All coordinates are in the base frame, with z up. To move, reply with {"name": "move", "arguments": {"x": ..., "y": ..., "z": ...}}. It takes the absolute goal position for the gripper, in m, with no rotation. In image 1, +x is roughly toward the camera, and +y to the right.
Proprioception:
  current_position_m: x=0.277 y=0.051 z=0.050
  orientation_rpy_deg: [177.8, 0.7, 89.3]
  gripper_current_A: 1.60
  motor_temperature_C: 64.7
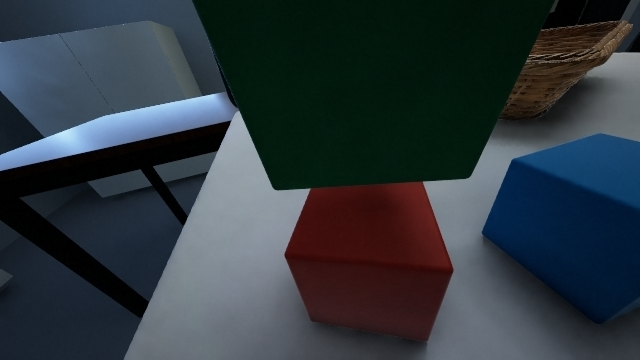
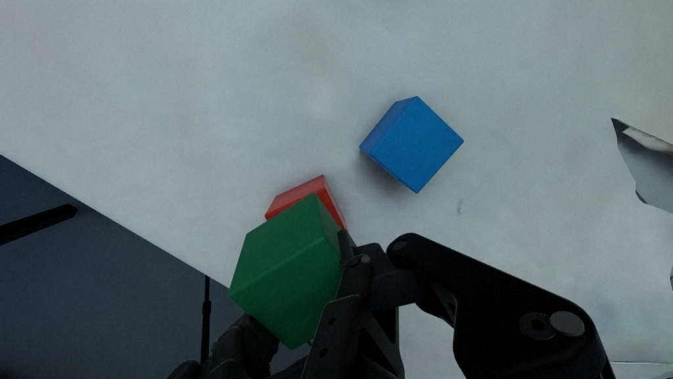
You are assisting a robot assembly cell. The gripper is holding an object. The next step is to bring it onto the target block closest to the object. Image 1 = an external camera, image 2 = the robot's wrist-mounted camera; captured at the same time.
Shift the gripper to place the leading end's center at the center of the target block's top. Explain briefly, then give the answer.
Now at x=0.277 y=0.051 z=0.050
Move by x=0.006 y=0.000 z=-0.026
x: 0.277 + 0.006 = 0.283
y: 0.051 + 0.000 = 0.051
z: 0.050 - 0.026 = 0.024
So: {"name": "move", "arguments": {"x": 0.283, "y": 0.051, "z": 0.024}}
